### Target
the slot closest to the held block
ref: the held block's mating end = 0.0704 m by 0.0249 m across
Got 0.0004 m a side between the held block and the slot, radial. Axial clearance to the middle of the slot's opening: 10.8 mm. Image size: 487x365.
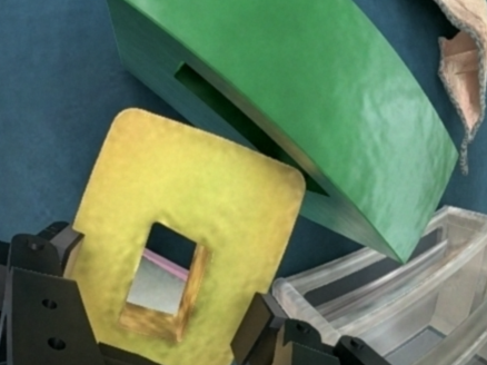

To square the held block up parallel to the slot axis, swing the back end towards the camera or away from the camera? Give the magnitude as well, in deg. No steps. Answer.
away, 1°
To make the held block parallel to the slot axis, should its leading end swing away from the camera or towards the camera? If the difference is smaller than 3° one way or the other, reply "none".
none
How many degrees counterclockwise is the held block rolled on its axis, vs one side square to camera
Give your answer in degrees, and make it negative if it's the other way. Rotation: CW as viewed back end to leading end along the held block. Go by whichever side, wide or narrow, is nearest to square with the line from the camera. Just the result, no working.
-9
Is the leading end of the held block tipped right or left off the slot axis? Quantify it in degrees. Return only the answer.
left, 20°
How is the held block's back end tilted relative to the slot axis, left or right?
right
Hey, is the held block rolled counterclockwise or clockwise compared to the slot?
counterclockwise
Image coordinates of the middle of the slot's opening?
(252, 133)
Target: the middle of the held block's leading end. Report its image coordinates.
(212, 139)
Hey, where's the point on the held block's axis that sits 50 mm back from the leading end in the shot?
(166, 270)
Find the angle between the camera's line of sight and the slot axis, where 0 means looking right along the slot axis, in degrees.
76°
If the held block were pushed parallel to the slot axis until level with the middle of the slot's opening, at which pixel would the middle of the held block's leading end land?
(230, 117)
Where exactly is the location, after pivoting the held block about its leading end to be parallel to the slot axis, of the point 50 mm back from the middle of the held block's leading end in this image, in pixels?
(124, 245)
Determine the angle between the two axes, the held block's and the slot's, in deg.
20°
